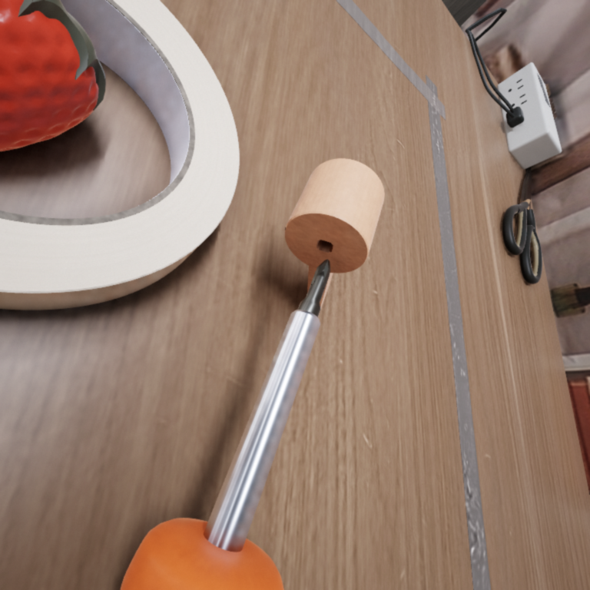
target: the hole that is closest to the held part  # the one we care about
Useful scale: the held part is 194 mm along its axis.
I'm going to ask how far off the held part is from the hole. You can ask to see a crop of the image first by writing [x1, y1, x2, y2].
[230, 200, 400, 370]
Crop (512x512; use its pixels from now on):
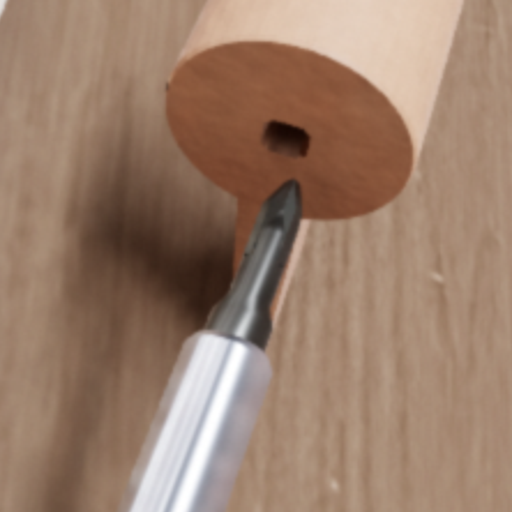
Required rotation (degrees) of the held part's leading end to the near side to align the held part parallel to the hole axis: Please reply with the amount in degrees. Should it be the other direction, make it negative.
-4
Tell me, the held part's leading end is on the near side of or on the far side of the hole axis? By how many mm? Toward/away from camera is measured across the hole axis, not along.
near side, 3.1 mm
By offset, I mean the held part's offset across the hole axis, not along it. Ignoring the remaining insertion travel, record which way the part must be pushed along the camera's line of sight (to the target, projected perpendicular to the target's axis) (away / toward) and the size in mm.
Away, 3.1 mm
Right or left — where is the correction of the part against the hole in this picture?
Left
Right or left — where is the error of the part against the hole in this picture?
Right
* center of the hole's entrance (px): (285, 140)
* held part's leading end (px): (293, 182)
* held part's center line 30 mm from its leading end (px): (187, 462)
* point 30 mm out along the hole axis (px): (189, 386)
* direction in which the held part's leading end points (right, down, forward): [0.35, -0.84, 0.41]
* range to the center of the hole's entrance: 9.7 cm
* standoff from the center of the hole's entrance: 7.1 mm
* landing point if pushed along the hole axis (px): (313, 129)
